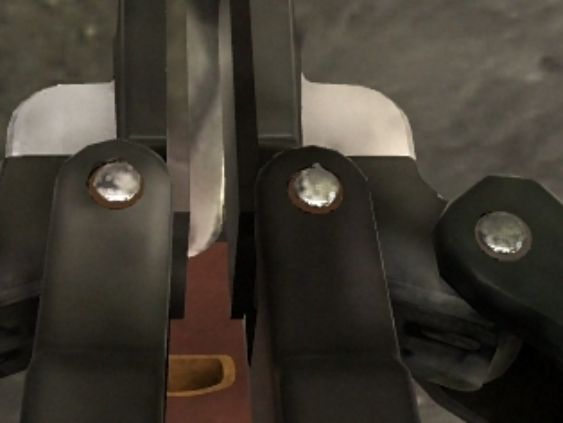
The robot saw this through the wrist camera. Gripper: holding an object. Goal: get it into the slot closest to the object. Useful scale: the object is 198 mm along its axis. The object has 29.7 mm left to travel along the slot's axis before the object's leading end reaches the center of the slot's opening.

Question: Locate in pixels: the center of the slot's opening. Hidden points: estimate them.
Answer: [175, 375]

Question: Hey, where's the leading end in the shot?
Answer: [184, 252]

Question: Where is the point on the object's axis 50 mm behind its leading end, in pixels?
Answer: [196, 64]

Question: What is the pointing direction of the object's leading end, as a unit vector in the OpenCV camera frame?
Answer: [-0.06, 0.67, 0.74]

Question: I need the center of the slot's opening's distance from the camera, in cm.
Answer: 25.3 cm

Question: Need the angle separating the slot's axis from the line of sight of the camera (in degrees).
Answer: 38.8°

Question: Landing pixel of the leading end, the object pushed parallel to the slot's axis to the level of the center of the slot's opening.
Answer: [177, 367]

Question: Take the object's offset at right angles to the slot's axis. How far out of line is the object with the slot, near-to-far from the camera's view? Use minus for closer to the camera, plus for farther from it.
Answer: +2 mm

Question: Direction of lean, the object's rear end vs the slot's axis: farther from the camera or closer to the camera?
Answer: Closer

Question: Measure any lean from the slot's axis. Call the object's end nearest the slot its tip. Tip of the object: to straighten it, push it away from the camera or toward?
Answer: Toward
